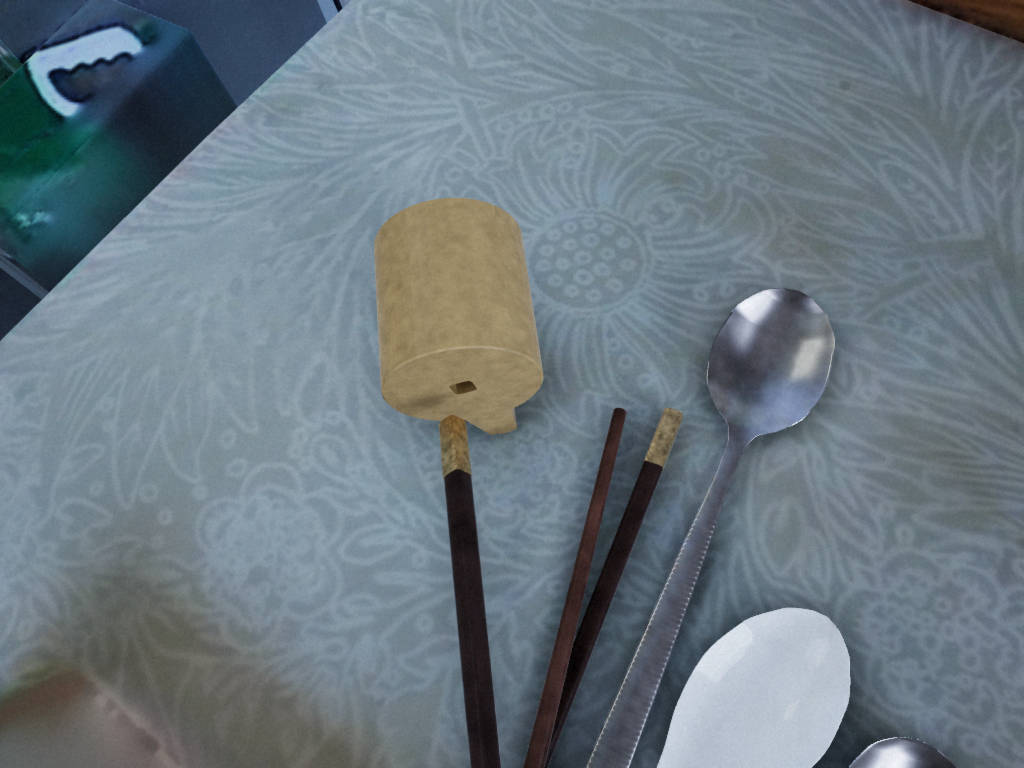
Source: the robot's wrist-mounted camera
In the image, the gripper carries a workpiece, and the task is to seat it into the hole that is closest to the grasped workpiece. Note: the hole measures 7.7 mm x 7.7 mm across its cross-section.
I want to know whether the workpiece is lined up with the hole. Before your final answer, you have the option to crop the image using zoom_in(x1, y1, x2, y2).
zoom_in(380, 330, 560, 510)
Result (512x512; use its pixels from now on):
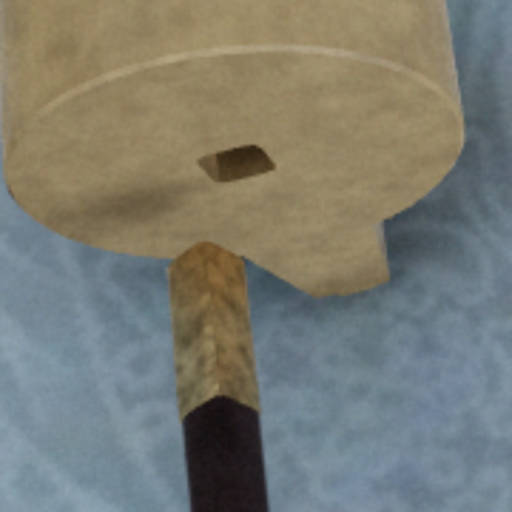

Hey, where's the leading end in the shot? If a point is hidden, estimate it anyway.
(204, 258)

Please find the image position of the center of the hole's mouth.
(236, 164)

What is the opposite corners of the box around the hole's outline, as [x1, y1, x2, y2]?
[192, 142, 279, 185]

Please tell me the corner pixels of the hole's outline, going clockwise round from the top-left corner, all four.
(192, 158), (256, 142), (279, 169), (217, 185)

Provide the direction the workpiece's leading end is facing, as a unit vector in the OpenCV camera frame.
[-0.13, -0.75, 0.65]

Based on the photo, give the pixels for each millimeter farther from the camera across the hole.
3.9

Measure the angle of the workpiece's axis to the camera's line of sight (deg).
51°

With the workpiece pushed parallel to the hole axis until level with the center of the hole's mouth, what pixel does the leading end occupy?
(197, 180)

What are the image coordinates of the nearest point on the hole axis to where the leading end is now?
(244, 243)

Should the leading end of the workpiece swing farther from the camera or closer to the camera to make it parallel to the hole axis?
Closer

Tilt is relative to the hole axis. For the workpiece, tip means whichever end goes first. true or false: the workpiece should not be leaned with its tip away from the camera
true

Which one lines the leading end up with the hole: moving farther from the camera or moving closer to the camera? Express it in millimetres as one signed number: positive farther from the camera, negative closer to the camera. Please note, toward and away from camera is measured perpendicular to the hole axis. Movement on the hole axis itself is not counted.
-3.1

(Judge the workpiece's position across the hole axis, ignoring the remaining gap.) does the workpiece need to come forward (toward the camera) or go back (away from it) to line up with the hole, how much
forward, 3.1 mm

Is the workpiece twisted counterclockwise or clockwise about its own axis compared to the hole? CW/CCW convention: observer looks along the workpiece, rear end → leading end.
Counterclockwise

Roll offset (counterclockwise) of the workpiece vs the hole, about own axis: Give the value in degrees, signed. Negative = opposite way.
+24

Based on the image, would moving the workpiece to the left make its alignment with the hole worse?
Yes

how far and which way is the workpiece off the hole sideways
4.6 mm left
